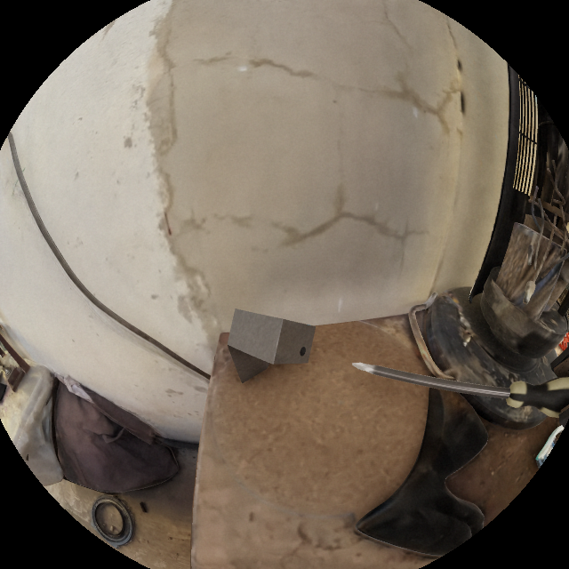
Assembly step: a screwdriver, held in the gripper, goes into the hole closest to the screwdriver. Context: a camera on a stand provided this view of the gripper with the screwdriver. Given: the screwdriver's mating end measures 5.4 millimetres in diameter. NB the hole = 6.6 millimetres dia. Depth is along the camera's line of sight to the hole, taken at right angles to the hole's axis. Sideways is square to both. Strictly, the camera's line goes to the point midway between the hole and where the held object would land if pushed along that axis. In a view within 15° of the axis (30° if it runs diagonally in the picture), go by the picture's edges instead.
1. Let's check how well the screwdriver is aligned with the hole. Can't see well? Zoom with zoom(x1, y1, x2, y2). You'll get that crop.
zoom(270, 260, 430, 420)
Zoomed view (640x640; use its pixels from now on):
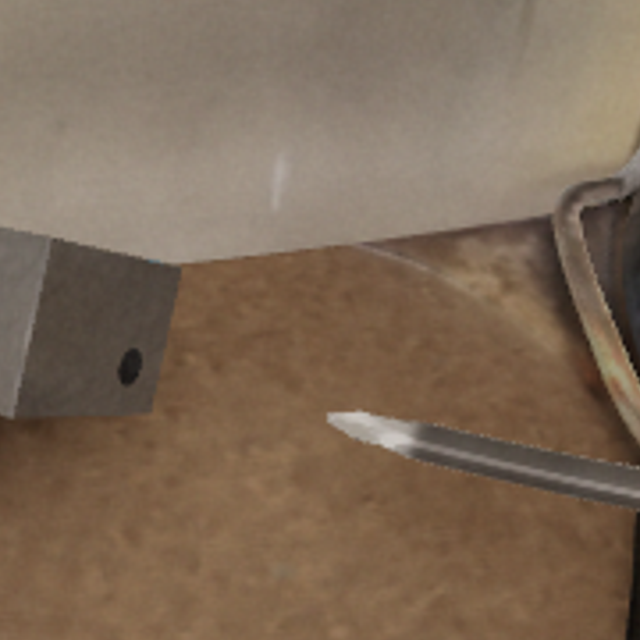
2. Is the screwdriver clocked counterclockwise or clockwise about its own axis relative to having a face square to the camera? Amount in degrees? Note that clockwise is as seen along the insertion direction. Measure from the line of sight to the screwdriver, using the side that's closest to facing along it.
Unclear from this view: probably between 10° clockwise and 34° counterclockwise. I'd look again from closer, or from another side.
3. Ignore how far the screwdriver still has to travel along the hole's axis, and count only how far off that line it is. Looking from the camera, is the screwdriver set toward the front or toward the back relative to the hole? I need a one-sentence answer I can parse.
It is set toward the front.
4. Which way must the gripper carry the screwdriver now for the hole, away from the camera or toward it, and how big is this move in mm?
Away from the camera, 2.0 mm.
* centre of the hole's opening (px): x=130, y=367
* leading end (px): x=328, y=417
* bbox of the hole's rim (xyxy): [118, 348, 141, 386]
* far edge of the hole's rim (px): x=140, y=370
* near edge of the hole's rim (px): x=119, y=364
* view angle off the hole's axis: 57°
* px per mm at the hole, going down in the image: 5.9
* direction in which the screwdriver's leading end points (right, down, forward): [-0.75, -0.08, 0.66]
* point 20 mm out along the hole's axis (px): x=234, y=395
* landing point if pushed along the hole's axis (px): x=124, y=363
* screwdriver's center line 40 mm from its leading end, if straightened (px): x=601, y=474
